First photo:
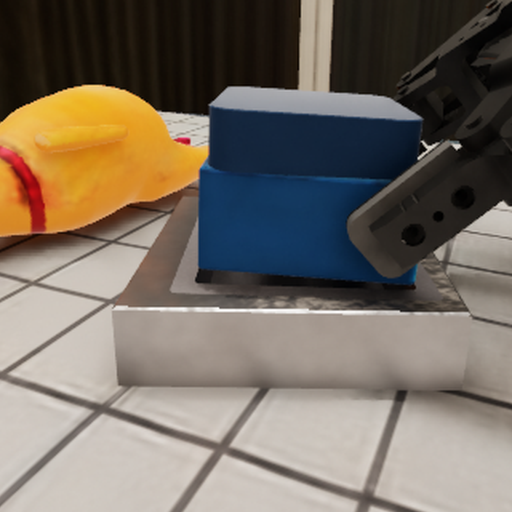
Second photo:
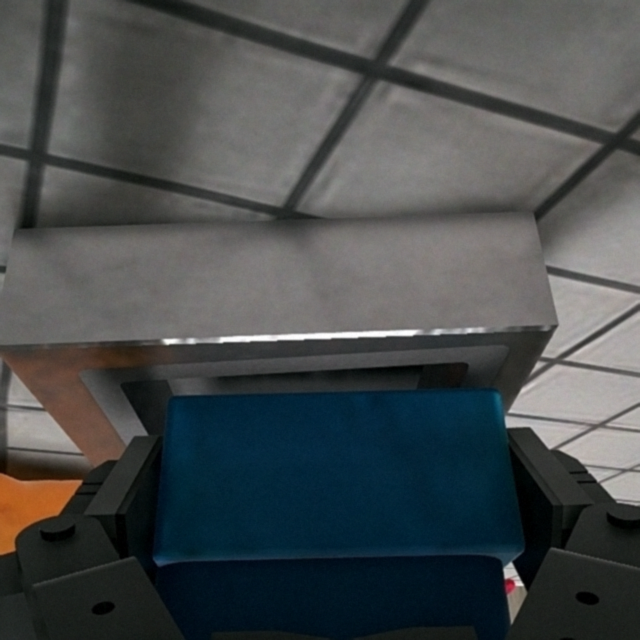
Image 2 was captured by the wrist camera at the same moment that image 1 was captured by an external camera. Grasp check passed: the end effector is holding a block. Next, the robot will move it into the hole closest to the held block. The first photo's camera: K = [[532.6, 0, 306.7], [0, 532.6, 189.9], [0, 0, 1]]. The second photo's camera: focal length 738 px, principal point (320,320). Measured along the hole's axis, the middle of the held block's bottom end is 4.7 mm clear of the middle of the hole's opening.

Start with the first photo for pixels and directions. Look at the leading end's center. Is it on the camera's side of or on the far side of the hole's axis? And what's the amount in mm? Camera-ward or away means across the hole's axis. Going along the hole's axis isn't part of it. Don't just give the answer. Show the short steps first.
The first photo: leading end at (304,239), hole at (301,243)
The second photo: leading end at (327,450), hole at (298,433)
Let g be the gap along the axis, d the offset away from the first photo's camera, and s the offset to the right in the first photo
s ≈ 1.0 mm
In the first photo it looks 1.7 mm out along the axis: 0.92 g + 0.39 d = 1.7
In the second photo it looks 6.7 mm across the axis (right is positive): -1.0 d + 0.01 s = 6.7
Solving: g = 4.7 mm, d = -6.7 mm
Answer: 6.7 mm to the camera's side
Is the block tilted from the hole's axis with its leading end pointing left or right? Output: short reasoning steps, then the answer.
Leading end at (304,239)
30 mm back along its center line: (309,157)
If it were straight, that would be at (307,157)
The difference has a component of 2.9 px right
At about 2.93 px/mm, that's 2.9 / 2.93 = 1.0 mm
Its rear end leans asin(1.0 / 30) = 2° that way, so its leading end points left
Answer: Left
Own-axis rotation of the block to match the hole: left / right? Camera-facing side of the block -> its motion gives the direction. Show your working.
Across its leading end, its midline runs from (209,232) to (398,245)
Matched to the hole, that would run from (208,233) to (397,244)
So it's rolled about 2° left
Answer: Right
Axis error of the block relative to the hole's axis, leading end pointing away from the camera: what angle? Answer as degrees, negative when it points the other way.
-1
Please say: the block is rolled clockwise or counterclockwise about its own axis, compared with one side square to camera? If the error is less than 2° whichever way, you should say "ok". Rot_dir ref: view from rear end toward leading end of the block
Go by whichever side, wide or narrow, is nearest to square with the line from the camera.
ok
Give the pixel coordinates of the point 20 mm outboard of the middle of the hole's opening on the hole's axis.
(302,192)
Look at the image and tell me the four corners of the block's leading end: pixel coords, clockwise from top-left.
(223,204), (386,215), (415,286), (189,271)
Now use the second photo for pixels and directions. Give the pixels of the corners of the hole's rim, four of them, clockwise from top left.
(114,376), (469,362), (424,473), (176,484)
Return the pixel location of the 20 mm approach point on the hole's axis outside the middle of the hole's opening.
(300,518)
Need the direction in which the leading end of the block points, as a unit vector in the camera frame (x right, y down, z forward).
[-0.02, -0.86, 0.52]
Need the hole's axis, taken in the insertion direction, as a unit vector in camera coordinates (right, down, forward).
[-0.04, -0.87, 0.49]
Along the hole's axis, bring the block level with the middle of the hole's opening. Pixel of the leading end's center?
(326,431)
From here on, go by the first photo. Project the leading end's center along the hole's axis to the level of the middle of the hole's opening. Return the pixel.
(303,251)
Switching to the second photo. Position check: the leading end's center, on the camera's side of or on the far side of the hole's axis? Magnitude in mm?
0.8 mm to the camera's side
